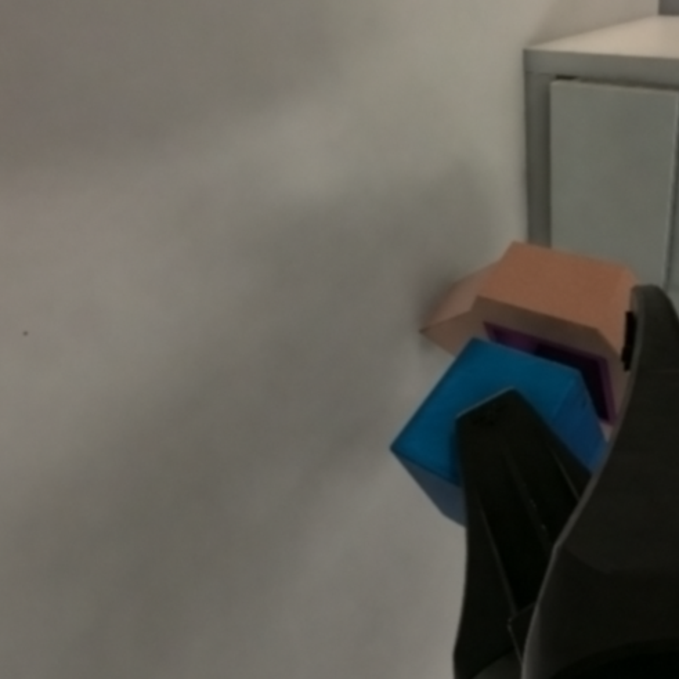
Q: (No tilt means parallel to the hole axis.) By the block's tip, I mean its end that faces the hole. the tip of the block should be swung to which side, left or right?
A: left
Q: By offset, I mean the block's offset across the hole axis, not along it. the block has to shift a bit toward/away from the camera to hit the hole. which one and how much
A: away, 26 mm
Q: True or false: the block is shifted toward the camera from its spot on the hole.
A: True
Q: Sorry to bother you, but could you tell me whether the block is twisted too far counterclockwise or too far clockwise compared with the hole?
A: Counterclockwise
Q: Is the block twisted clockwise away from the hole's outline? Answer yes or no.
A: No
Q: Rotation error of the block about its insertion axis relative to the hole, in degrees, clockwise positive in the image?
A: -8.0
